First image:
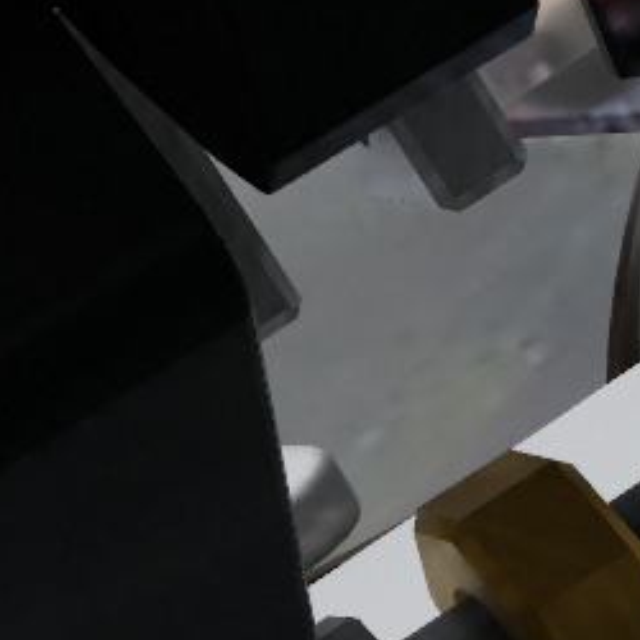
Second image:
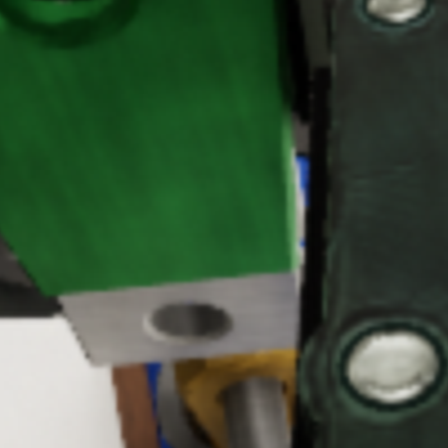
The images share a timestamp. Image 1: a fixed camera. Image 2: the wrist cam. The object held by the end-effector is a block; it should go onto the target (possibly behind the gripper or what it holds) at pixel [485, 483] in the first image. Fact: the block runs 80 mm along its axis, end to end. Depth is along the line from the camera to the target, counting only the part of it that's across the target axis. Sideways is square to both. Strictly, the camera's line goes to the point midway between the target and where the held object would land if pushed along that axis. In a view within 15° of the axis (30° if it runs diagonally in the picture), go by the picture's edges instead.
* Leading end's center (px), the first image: (344, 256)
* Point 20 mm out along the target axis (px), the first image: (296, 170)
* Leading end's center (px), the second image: (199, 286)
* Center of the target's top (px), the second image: (230, 339)
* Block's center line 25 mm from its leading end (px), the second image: (159, 165)
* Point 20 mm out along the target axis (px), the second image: (191, 266)
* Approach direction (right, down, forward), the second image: [0.26, 0.55, 0.80]
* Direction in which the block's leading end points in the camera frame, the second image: [0.18, 0.58, 0.79]
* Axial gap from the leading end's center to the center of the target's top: 14.8 mm
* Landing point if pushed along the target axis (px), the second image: (227, 338)
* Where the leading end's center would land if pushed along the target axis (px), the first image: (483, 486)

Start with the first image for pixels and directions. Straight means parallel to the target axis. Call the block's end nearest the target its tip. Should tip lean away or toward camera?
away

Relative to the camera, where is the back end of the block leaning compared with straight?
Away from the camera

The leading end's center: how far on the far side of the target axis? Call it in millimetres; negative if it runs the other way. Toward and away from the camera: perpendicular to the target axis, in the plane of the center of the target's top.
-0.3
